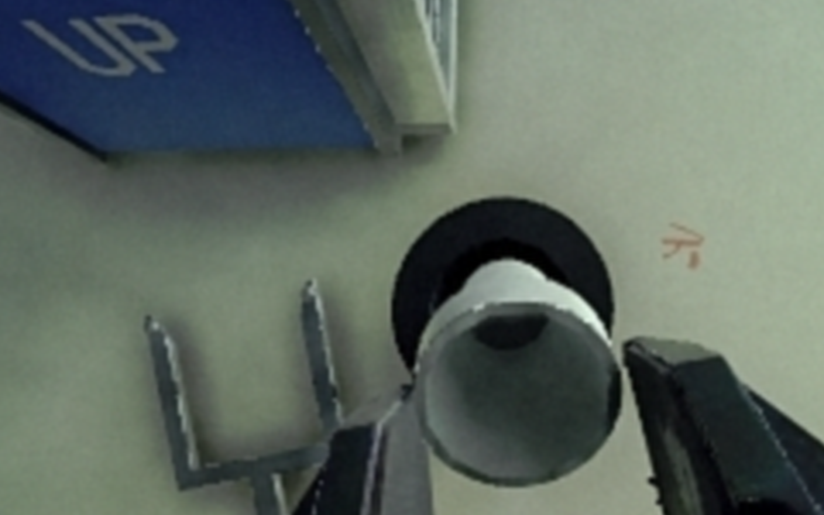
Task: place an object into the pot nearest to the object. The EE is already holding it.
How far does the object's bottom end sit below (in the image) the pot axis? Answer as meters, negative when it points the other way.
0.0005
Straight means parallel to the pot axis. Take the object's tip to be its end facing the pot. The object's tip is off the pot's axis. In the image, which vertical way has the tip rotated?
Up
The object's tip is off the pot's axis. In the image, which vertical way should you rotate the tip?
Down
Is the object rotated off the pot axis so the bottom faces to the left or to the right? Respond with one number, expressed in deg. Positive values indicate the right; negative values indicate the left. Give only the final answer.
-4.3
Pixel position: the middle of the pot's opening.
(500, 309)
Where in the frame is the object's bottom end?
(506, 306)
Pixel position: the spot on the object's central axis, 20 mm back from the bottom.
(510, 342)
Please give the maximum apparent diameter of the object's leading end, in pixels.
97
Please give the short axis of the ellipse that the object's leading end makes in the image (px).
91
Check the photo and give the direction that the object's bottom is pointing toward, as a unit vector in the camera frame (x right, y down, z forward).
[0.02, -0.49, 0.87]
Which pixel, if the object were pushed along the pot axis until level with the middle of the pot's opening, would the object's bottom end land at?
(507, 311)
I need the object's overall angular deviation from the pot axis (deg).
27.9
